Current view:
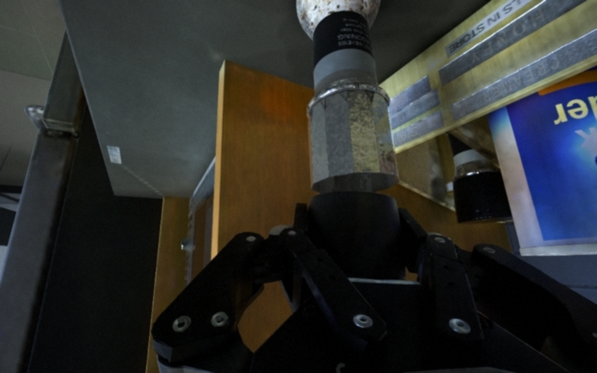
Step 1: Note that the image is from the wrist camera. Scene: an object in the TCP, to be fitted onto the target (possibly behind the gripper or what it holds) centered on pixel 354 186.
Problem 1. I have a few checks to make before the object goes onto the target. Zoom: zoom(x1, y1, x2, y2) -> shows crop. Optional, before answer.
zoom(230, 130, 410, 310)
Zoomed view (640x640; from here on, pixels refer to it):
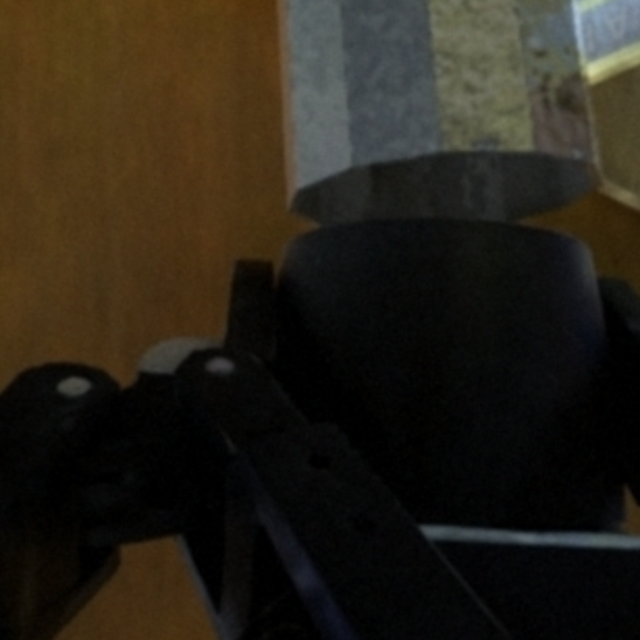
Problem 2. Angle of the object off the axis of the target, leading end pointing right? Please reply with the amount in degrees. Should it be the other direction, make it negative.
5
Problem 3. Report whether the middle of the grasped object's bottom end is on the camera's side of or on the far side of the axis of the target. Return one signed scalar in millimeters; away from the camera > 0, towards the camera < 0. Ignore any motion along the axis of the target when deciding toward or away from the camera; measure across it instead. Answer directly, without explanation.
9.8
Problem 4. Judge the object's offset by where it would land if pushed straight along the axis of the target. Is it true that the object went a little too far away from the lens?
Yes
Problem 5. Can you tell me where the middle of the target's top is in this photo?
(441, 200)
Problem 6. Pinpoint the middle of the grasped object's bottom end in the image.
(431, 250)
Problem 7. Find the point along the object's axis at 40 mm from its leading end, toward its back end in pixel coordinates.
(432, 494)
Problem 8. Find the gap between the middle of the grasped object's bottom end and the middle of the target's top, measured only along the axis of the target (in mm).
6.2 mm
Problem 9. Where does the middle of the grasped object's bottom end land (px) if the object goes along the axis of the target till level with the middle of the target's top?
(428, 216)
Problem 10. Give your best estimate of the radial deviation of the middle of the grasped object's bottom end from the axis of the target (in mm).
10.1 mm
